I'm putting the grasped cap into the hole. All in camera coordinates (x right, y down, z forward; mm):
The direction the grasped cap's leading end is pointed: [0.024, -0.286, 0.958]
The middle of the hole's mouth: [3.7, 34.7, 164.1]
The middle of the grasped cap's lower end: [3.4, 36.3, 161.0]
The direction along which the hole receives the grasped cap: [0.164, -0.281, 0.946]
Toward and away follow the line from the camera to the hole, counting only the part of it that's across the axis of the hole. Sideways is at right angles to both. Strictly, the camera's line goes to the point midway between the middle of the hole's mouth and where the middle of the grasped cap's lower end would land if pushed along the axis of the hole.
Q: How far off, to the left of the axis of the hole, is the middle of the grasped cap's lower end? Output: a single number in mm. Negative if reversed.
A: 0

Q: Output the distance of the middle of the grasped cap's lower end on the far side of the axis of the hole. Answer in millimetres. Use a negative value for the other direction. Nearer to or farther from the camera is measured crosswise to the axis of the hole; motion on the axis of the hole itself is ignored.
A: 1

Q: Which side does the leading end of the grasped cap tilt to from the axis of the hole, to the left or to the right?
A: left
